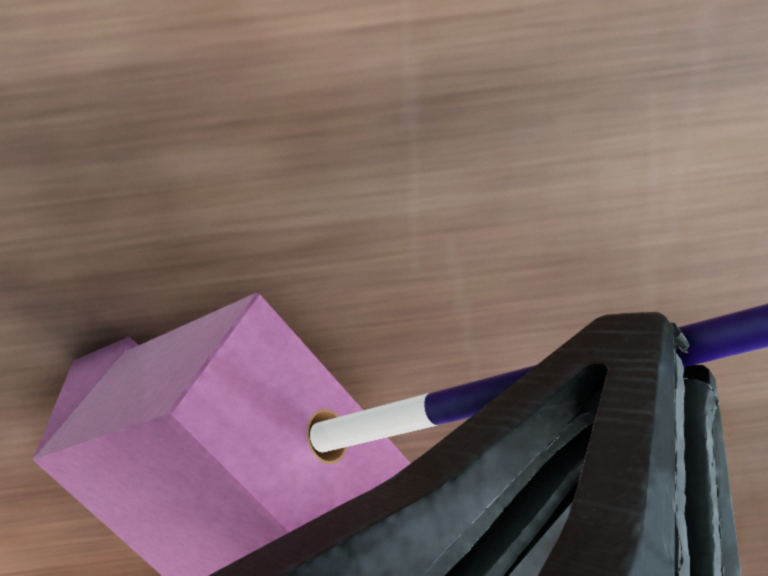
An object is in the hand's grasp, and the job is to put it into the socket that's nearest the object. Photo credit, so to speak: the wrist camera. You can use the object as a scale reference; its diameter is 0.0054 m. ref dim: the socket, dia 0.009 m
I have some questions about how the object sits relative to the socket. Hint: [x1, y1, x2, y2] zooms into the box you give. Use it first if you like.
[210, 346, 440, 576]
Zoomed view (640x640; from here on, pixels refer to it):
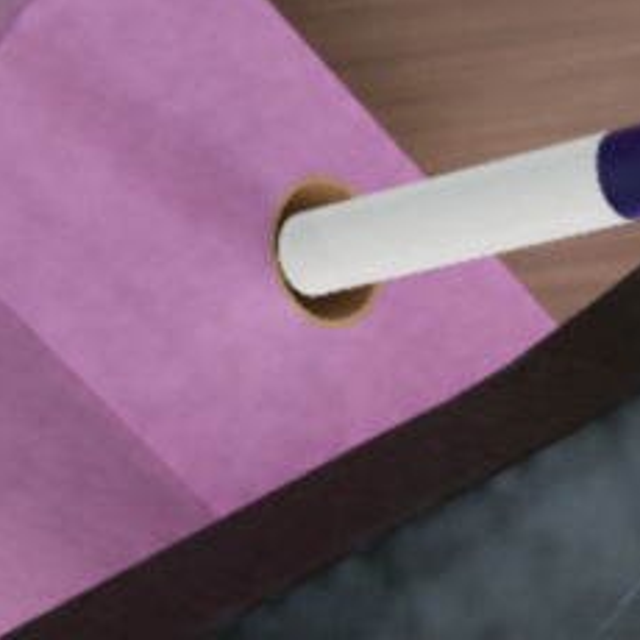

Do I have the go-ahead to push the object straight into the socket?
Not yet. Tilt the object's back end 4° towards the camera, pivoting on its leading end. Shift the object 2.6 mm away from the camera. Then slide it straight in.
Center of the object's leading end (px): (307,254)
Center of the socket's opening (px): (327,251)
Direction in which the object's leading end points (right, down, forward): [-0.76, 0.28, 0.59]

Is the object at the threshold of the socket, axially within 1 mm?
Yes
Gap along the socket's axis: 0.9 mm
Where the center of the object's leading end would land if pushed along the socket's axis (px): (299,256)
